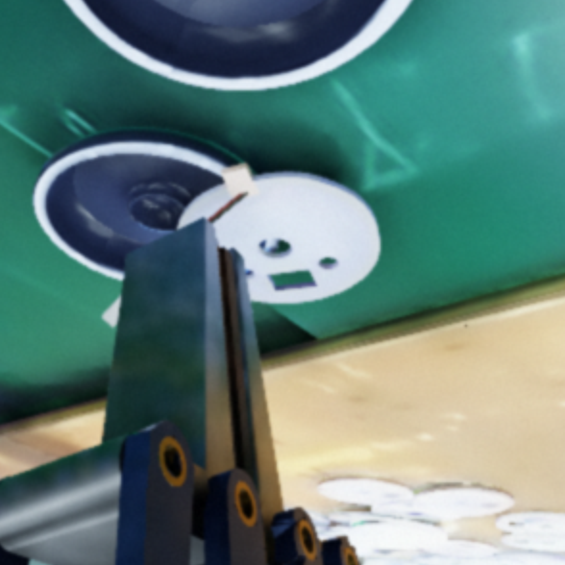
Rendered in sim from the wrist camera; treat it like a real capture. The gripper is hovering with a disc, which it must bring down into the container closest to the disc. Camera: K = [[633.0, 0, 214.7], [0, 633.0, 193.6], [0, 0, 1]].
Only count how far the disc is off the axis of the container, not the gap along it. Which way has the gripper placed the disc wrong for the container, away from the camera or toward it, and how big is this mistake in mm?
Toward the camera, 4.0 mm.

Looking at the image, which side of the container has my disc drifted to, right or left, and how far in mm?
Right, 30.7 mm

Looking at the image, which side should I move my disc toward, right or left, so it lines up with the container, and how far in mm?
Left, 30.7 mm

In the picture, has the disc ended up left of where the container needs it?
No
